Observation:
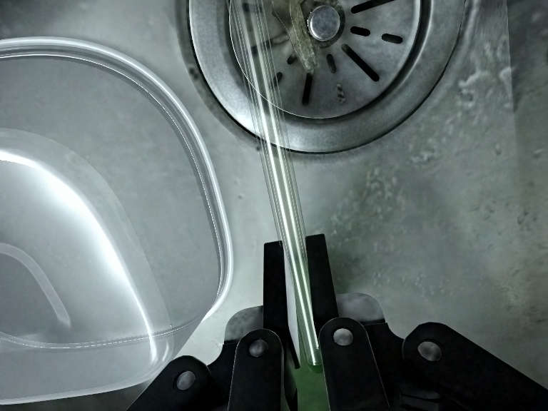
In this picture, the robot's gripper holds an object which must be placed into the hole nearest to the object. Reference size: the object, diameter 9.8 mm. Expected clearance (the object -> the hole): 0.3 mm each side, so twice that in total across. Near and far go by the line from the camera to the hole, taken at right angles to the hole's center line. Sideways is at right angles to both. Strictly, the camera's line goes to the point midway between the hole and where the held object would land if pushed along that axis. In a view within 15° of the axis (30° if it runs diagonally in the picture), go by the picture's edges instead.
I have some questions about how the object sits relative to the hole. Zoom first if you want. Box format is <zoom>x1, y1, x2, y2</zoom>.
<zoom>250, 300, 360, 410</zoom>
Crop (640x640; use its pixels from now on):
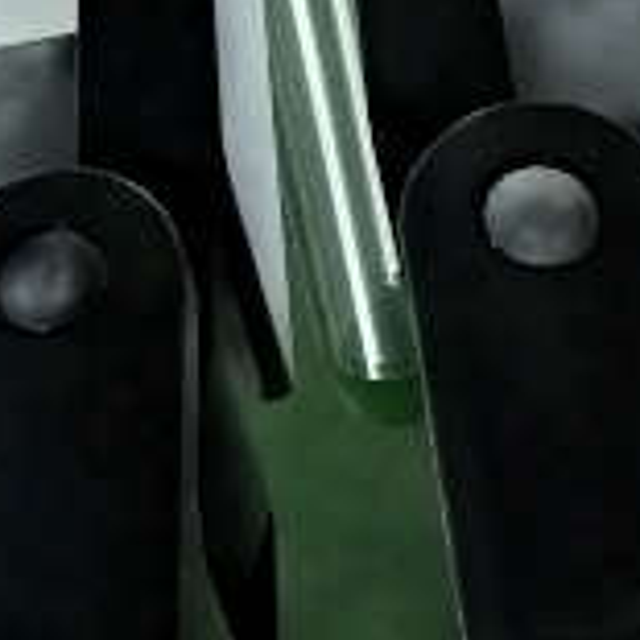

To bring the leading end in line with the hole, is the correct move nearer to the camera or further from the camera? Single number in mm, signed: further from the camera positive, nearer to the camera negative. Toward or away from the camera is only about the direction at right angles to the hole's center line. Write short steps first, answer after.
Leading end at (385, 326), hole at (406, 355)
Gap along the axis ≈ 2.8 mm
Pushed straight in, it lands at (401, 350)
Its miss has a component of 6.8 px further from the camera
Scale that way ≈ 12.11 px/mm
Offset = 6.8 / 12.11 = 0.6 mm
Final answer: -0.6

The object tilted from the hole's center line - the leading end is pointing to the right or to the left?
left

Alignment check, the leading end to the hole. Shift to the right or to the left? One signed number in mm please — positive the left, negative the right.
-0.1

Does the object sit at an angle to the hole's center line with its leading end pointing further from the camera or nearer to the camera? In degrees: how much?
nearer, 3°

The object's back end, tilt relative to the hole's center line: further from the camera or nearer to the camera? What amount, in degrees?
further, 3°
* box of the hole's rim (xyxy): [336, 287, 477, 427]
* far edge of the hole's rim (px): (372, 304)
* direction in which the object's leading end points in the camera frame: [0.20, 0.92, 0.34]
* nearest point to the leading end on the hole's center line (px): (390, 331)
